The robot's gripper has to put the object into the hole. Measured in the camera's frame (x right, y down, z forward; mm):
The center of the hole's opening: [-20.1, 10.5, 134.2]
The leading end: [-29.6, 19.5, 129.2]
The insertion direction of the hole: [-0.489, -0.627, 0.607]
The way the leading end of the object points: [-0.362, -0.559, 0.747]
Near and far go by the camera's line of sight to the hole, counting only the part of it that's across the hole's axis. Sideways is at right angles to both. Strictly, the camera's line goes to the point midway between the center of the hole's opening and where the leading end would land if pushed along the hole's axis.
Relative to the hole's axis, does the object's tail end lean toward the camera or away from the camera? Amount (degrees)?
Toward, 10°

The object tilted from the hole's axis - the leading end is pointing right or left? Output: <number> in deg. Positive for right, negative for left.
6

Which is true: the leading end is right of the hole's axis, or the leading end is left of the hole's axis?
Left
